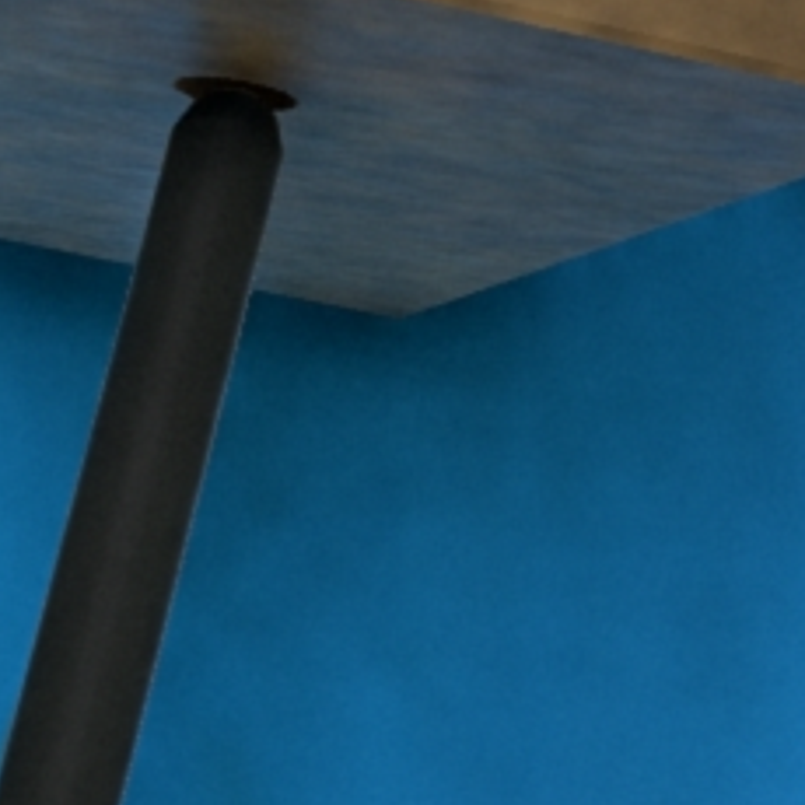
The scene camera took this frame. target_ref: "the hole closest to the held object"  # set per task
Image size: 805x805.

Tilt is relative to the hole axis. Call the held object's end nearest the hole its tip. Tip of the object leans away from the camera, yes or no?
Yes
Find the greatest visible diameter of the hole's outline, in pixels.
129
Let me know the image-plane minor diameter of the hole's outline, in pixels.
29
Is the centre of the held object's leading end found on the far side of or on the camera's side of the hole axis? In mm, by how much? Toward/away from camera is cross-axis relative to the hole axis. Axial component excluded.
2 mm to the camera's side
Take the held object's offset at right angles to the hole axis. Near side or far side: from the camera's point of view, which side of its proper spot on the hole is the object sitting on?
Near side
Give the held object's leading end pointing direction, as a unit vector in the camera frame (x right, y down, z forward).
[0.25, -0.90, 0.37]
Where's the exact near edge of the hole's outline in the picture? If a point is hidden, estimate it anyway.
[237, 79]
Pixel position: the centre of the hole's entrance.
[235, 94]
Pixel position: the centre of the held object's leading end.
[240, 95]
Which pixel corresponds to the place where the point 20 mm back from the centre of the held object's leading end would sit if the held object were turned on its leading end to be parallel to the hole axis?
[181, 453]
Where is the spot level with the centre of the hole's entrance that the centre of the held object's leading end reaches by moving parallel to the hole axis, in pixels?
[241, 86]
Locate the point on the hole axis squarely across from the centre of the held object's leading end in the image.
[233, 103]
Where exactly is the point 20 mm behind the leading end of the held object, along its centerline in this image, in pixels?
[151, 435]
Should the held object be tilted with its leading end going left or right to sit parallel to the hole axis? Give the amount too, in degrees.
4.9° left
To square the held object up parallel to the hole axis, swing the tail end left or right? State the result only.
right
